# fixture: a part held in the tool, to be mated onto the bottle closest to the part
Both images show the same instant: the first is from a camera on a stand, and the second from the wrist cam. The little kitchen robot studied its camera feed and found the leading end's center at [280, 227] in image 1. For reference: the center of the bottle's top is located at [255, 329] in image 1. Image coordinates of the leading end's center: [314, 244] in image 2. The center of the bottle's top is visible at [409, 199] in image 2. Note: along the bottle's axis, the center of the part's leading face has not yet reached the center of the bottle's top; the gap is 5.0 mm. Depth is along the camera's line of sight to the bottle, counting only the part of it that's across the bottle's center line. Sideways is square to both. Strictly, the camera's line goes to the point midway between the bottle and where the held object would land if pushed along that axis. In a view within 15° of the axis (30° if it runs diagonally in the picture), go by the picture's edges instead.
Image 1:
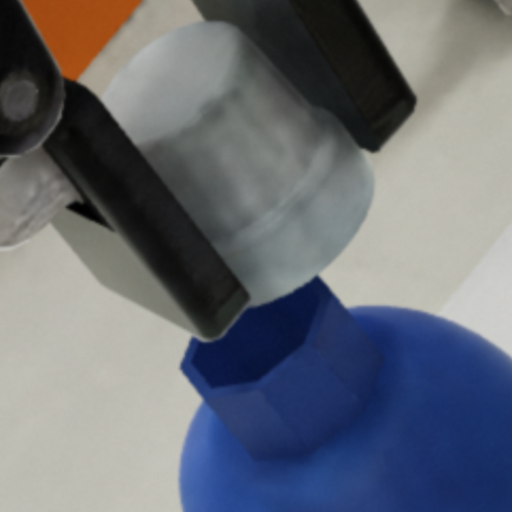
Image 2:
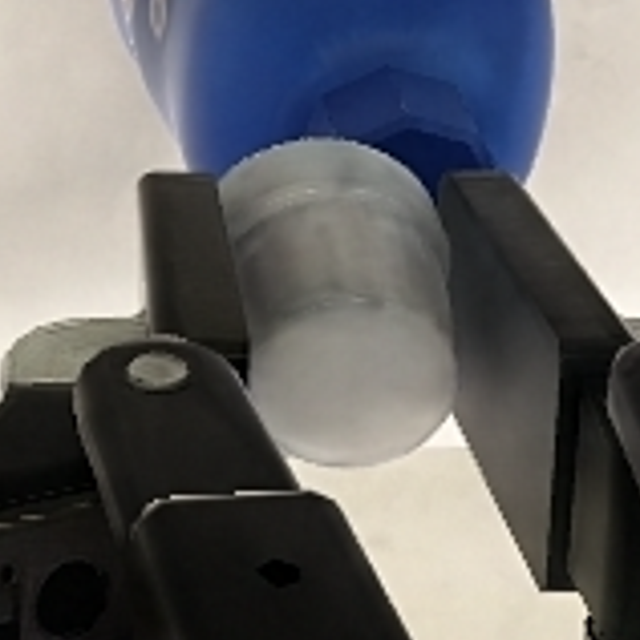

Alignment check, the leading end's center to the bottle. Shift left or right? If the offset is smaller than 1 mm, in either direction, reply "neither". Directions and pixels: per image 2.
right
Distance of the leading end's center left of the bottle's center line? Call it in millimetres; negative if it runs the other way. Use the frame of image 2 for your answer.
10.4
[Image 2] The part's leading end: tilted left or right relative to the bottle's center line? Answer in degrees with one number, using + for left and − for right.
-0.2
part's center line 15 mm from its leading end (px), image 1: [208, 135]
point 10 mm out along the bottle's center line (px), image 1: [208, 270]
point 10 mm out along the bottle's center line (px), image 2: [430, 251]
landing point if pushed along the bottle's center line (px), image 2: [306, 218]
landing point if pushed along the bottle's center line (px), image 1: [303, 257]
